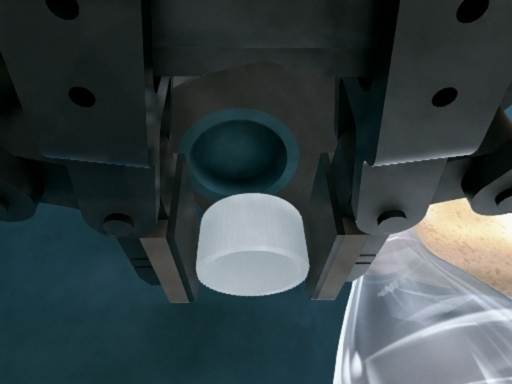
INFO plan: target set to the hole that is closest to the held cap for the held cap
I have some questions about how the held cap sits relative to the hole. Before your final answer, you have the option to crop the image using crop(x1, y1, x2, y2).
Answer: crop(120, 60, 400, 340)
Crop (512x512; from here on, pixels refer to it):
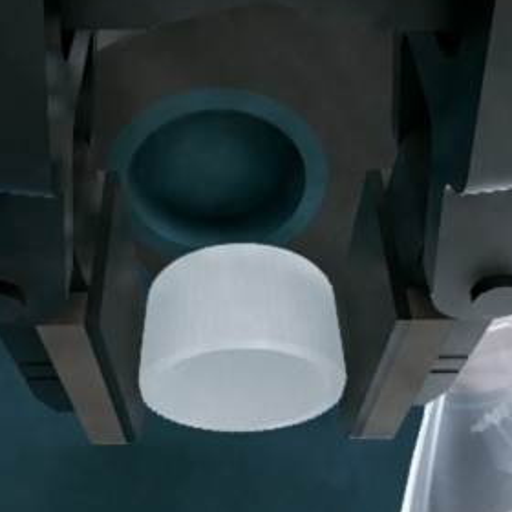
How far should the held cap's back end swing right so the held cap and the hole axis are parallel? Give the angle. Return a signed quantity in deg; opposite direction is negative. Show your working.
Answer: Leading end at (240, 295)
10 mm back along its center line: (241, 347)
If it were straight, that would be at (244, 342)
The difference has a component of 2.8 px left
At about 6.35 px/mm, that's 2.8 / 6.35 = 0.4 mm
Its back end leans asin(0.4 / 10) = 2° that way, so its leading end points right
Final answer: +2
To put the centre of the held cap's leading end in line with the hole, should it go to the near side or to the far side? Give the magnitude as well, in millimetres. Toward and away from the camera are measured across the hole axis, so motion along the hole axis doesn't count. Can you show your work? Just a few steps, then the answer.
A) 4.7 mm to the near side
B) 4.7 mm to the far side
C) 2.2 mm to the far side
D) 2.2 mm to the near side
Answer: Leading end at (240, 295), hole at (217, 185)
Gap along the axis ≈ 23.7 mm
Pushed straight in, it lands at (233, 203)
Its miss has a component of 18.8 px to the far side
Scale that way ≈ 4.04 px/mm
Offset = 18.8 / 4.04 = 4.7 mm
Final answer: A
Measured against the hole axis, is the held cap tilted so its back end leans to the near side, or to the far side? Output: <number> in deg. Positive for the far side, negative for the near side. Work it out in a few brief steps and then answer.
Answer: If it were straight, the held cap would be seen about 48° from end-on
It's seen about 56° from end-on
Its back end leans 56 - 48 = 8° to the far side, so its leading end points to the near side
Final answer: +8
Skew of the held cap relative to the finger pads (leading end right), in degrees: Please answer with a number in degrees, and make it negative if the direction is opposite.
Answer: 0
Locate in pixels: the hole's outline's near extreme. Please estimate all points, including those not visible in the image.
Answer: (211, 108)
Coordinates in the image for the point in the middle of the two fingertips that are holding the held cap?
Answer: (242, 363)
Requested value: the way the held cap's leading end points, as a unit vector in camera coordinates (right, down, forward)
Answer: [-0.02, -0.78, 0.62]
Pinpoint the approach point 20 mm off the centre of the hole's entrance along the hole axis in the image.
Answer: (221, 261)
